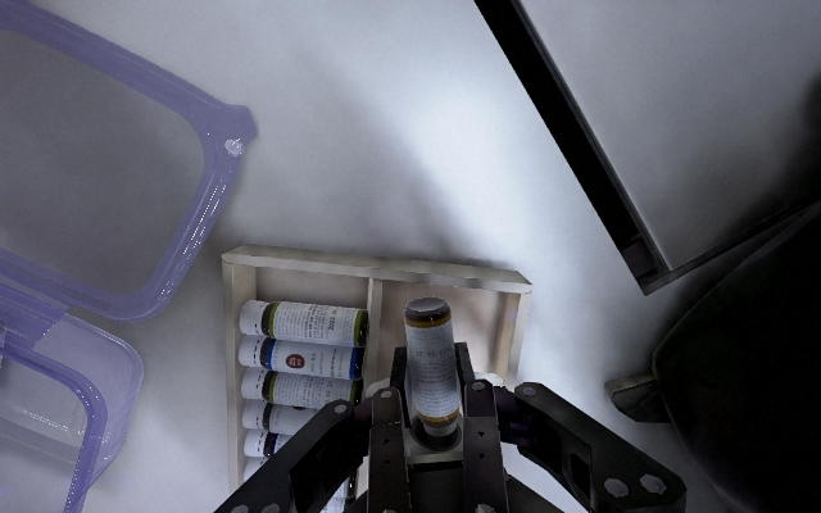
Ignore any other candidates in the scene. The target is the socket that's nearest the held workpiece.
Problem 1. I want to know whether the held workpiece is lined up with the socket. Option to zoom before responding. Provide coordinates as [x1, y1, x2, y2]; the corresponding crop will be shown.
[340, 253, 600, 513]
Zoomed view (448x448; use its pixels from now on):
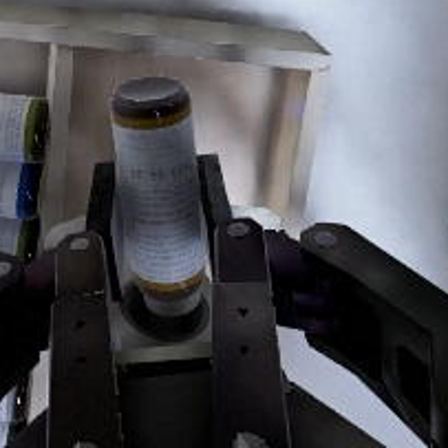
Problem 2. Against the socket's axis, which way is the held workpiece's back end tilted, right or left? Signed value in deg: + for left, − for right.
12.8
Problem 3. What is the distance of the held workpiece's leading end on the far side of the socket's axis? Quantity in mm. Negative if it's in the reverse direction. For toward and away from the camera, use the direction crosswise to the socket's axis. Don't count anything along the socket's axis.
2.4
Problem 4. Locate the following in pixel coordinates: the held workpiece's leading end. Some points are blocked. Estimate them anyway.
x=172, y=295
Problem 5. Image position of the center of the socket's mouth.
x=164, y=305
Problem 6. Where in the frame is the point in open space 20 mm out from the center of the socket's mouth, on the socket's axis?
x=172, y=251
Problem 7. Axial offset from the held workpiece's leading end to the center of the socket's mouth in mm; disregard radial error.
2.1 mm
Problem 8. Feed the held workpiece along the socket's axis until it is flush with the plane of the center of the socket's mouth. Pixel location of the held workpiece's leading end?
x=171, y=301
